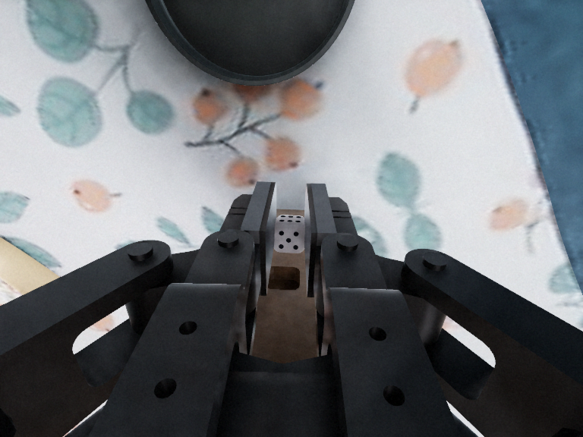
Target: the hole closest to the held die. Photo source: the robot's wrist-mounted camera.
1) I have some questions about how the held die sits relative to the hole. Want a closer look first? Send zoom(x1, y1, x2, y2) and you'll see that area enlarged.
zoom(220, 180, 350, 310)
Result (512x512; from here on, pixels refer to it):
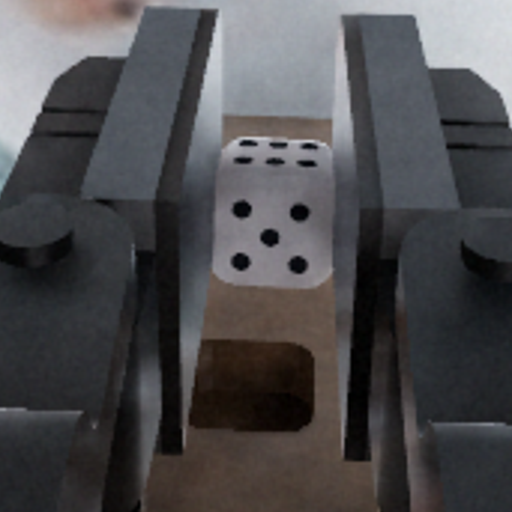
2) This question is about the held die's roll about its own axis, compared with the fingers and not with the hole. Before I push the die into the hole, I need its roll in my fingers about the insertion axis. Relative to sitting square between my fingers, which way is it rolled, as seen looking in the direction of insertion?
Clockwise
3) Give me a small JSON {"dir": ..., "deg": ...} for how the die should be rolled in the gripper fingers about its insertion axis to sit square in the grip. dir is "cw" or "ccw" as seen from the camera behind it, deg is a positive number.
{"dir": "ccw", "deg": 4}
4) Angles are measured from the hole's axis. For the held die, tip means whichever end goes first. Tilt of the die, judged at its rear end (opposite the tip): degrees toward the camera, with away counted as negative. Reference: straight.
-9°
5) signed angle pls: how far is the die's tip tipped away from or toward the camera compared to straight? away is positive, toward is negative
-9°
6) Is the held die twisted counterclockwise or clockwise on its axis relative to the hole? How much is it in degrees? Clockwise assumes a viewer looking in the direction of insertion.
Clockwise, 3 degrees
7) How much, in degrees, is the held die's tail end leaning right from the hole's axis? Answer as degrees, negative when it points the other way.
0
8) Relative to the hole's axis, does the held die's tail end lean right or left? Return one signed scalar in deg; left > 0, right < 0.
0
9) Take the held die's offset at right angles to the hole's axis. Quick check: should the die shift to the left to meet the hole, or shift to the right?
It should shift to the left.
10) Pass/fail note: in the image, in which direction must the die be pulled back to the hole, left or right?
Left
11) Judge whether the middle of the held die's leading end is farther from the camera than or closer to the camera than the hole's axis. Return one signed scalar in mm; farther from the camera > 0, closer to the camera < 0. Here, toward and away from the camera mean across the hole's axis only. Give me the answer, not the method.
0.1
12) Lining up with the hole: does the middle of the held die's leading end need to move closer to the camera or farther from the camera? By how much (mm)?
Closer, 0.1 mm
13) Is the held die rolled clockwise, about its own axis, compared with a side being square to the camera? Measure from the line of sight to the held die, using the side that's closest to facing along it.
Yes
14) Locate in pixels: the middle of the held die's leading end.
(273, 267)
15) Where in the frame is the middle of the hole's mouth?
(246, 383)
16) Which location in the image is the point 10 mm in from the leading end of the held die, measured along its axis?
(276, 174)
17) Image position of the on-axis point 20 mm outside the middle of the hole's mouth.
(248, 223)
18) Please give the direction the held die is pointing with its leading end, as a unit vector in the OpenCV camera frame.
[-0.03, 0.93, 0.36]
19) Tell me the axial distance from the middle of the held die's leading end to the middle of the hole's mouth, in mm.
14.8 mm
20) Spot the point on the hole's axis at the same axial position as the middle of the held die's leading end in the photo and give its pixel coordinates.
(248, 268)
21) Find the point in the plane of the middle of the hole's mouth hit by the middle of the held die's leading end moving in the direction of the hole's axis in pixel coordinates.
(270, 383)
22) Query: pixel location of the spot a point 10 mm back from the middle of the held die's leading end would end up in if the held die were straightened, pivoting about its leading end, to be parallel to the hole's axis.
(276, 181)
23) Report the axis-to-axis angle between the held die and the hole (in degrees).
9 degrees
